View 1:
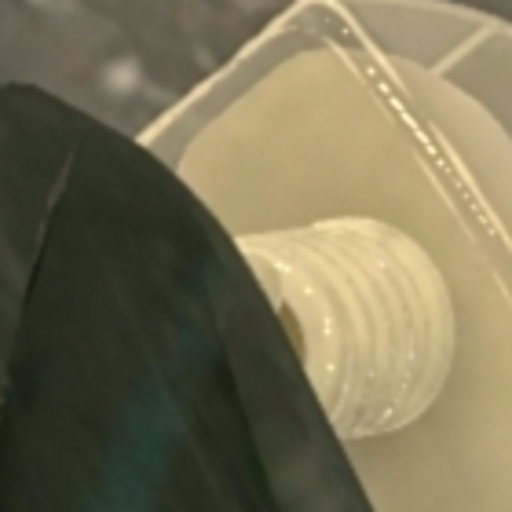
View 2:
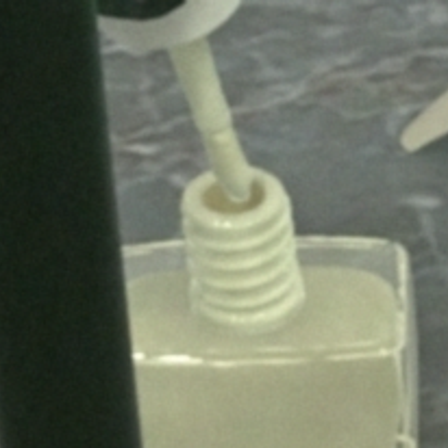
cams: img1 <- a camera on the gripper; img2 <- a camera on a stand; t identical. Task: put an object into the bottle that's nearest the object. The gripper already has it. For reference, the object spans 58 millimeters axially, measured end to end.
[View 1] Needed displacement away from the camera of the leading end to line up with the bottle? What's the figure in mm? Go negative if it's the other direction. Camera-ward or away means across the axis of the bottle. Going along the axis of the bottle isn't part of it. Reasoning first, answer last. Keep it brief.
View 1: leading end at [267, 286], bottle at [248, 348]
View 2: leading end at [239, 195], bottle at [232, 195]
Let g be the gap along the axis, d the offset away from view 1's camera, and s the offset downward in view 1
s ≈ -3.1 mm
In view 1 it looks -1.4 mm out along the axis: 0.43 g + 0.9 d + 0.02 s = -1.4
In view 2 it looks -0.1 mm out along the axis: 0.75 g + 0.54 d + 0.38 s = -0.1
Solving: g = 3.8 mm, d = -3.3 mm
So: 3.3
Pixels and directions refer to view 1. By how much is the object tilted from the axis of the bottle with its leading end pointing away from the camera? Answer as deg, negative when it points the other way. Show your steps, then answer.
Leading end at [267, 286]
10 mm back along its center line: [201, 324]
If it were straight, that would be at [181, 294]
The difference has a component of 14.8 px closer to the camera
At about 18.67 px/mm, that's 14.8 / 18.67 = 0.8 mm
Its tail end leans asin(0.8 / 10) = 5° that way, so its leading end points farther from the camera
So: 5
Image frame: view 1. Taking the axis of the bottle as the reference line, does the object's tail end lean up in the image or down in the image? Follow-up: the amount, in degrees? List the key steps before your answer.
Leading end at [267, 286]
10 mm back along its center line: [201, 324]
If it were straight, that would be at [181, 294]
The difference has a component of 31.3 px down in the image
At about 20.83 px/mm, that's 31.3 / 20.83 = 1.5 mm
Its tail end leans asin(1.5 / 10) = 9° that way, so its leading end points up in the image
So: down, 9°
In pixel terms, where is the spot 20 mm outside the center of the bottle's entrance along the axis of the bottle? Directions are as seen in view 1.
[67, 374]
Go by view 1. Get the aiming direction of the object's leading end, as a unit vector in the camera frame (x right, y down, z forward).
[0.36, -0.21, 0.91]
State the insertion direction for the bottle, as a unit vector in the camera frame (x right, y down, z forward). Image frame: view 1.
[0.45, -0.07, 0.89]
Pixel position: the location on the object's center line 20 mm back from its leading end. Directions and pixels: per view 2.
[190, 53]
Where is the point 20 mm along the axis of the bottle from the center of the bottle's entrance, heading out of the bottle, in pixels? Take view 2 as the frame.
[216, 51]
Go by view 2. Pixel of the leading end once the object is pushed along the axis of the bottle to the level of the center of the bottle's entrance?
[242, 221]
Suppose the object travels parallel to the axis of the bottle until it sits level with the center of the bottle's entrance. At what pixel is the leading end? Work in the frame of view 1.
[297, 283]
